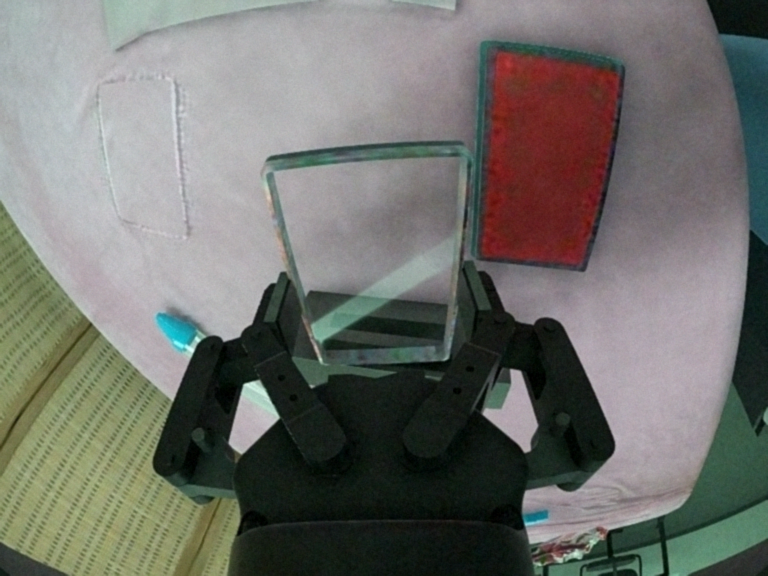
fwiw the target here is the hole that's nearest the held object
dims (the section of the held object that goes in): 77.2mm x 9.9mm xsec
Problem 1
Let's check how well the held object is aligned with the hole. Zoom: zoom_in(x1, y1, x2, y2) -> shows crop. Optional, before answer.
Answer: zoom_in(160, 90, 550, 480)
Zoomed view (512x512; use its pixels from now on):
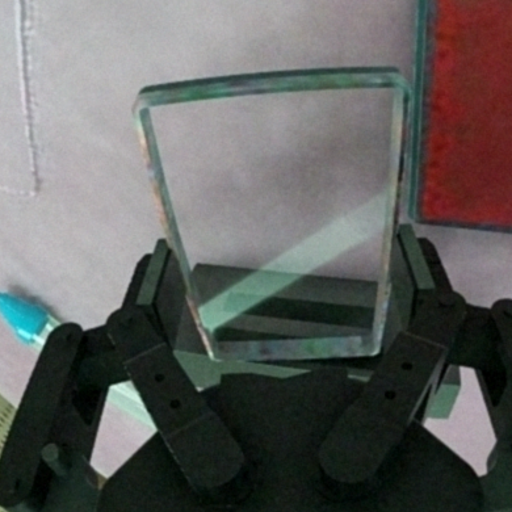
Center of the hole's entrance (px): (294, 348)
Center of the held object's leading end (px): (294, 351)
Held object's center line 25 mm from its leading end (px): (293, 317)
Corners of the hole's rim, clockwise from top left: (215, 325), (384, 346), (382, 371), (205, 348)
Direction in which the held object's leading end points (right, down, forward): [0.02, 0.71, 0.71]
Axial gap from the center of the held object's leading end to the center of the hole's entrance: 2.1 mm
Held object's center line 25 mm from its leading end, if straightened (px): (293, 311)
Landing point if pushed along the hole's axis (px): (294, 354)
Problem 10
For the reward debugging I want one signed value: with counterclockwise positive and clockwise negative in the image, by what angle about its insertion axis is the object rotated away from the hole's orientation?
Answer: 12.5°
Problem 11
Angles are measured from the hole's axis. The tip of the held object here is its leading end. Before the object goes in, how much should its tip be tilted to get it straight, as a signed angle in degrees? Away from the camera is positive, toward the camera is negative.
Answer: -7.5°
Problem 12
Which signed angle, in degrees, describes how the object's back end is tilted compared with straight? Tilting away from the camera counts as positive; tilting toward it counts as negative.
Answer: -7.5°
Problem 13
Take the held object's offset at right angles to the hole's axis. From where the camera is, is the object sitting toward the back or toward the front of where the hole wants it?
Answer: front
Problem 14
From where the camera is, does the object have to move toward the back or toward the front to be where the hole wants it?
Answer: back
